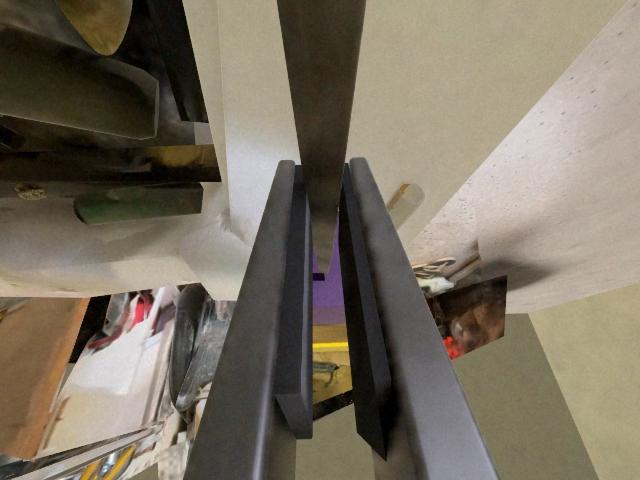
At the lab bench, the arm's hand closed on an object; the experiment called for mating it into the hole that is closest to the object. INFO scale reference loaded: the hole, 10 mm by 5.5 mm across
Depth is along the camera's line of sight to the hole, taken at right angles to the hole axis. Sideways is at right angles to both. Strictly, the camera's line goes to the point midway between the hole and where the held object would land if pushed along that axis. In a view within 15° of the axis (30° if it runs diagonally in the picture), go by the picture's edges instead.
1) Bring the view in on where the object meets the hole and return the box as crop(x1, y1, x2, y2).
crop(270, 210, 370, 310)
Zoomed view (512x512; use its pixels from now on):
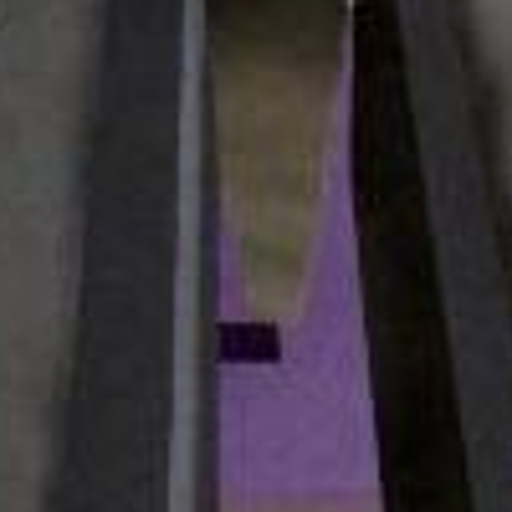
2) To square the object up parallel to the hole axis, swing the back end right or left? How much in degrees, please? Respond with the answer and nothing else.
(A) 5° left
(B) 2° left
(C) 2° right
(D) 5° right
D
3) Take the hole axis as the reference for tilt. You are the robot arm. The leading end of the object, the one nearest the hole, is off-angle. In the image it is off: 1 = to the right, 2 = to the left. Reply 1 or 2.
1
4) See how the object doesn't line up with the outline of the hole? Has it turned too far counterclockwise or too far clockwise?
clockwise
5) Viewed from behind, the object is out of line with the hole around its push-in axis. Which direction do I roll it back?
Counterclockwise
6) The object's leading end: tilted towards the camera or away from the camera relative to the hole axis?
away
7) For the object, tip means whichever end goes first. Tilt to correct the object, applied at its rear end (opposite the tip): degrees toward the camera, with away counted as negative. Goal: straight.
-17°
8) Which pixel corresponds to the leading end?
[275, 313]
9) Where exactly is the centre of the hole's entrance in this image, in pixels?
[242, 342]
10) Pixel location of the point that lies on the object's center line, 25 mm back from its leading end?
[275, 274]
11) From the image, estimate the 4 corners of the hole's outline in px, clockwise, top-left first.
[203, 321], [278, 322], [281, 362], [205, 362]
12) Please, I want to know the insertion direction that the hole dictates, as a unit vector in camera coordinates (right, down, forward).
[-0.20, 0.48, 0.86]
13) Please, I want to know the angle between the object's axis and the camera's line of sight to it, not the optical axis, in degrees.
9
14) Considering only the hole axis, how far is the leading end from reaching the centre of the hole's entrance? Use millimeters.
10.8 mm
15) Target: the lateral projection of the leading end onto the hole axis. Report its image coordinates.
[259, 310]
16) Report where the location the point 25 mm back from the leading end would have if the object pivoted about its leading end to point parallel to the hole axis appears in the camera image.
[324, 225]
